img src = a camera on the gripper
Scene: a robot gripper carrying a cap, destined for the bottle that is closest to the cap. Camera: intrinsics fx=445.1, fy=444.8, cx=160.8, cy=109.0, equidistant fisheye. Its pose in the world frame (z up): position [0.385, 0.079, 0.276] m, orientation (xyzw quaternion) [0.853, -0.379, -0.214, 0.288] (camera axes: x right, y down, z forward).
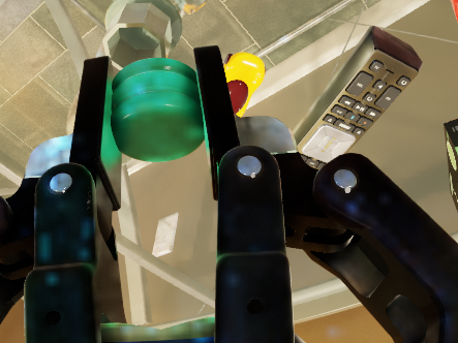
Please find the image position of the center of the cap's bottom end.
[156, 90]
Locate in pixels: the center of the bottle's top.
[134, 50]
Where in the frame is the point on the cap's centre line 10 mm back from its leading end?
[157, 117]
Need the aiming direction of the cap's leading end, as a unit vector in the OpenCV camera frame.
[-0.04, -0.77, 0.64]
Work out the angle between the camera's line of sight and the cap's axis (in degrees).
47
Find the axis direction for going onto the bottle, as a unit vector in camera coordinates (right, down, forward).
[0.15, -0.65, 0.74]
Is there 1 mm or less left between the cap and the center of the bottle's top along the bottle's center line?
No
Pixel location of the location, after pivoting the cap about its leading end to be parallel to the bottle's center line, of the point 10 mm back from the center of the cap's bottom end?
[150, 113]
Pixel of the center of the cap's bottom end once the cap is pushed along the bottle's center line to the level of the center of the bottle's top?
[164, 57]
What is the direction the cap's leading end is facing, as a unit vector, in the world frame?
[0.00, 0.24, -0.97]
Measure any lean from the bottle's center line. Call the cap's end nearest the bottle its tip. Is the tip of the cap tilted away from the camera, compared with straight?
No
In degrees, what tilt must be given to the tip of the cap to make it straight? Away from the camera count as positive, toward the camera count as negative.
+6°
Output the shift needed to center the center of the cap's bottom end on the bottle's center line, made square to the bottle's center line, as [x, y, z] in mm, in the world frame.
[-4.4, 8.5, 0.0]
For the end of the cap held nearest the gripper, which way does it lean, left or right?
right
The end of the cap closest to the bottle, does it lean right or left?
It leans left.
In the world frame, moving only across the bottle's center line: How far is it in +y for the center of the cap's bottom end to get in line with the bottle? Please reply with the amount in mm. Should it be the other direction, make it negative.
8.5
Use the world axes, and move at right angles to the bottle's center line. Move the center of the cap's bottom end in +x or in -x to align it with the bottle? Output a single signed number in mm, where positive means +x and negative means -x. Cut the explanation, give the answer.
-4.4
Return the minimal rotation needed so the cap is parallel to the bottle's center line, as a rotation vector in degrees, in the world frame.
[-14, 0, 0]
